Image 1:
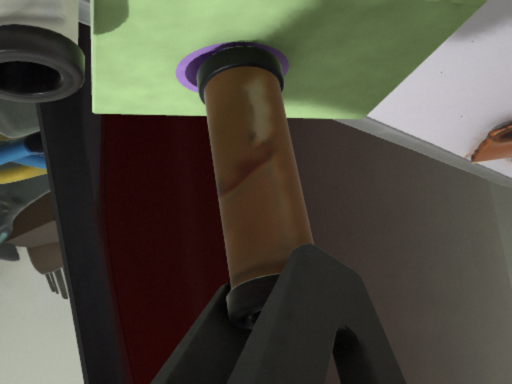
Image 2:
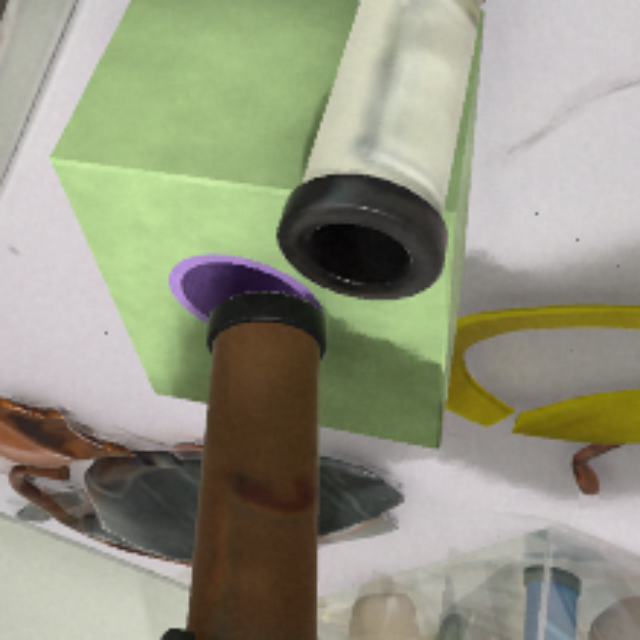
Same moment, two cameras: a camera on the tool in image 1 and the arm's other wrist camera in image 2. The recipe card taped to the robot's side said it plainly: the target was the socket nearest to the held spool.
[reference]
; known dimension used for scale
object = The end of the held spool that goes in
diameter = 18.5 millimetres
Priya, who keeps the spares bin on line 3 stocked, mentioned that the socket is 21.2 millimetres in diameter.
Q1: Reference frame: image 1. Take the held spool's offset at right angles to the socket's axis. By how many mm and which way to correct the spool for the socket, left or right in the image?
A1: 1.4 mm left
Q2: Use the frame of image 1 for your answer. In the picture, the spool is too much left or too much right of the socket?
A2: Too much right
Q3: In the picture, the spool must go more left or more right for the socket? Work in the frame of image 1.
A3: More left
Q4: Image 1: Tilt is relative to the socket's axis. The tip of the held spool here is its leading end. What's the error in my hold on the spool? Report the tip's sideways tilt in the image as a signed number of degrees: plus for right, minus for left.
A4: -2°
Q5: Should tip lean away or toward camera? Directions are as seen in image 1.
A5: toward
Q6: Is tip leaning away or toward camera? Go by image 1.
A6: away
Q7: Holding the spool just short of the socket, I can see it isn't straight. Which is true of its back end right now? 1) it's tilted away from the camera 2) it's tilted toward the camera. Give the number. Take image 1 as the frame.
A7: 2
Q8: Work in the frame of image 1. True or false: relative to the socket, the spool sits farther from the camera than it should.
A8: False
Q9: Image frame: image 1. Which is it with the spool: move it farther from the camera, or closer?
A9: Move it farther from the camera, 4.3 mm.
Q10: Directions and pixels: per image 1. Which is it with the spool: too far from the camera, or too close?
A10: Too close to the camera, 4.3 mm.
